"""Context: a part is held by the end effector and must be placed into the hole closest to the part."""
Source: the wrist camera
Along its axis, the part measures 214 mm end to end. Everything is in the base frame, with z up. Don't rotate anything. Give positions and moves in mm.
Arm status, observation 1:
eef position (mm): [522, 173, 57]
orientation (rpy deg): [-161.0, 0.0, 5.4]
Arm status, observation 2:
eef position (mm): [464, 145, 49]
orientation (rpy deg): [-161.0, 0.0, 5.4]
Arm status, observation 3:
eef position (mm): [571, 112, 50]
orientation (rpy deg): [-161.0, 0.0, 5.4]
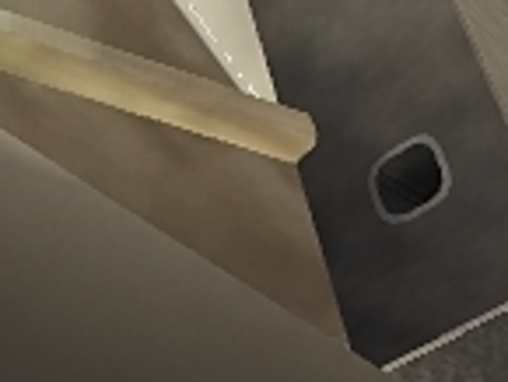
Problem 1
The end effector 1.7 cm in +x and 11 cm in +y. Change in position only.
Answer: [17, 110, 0]
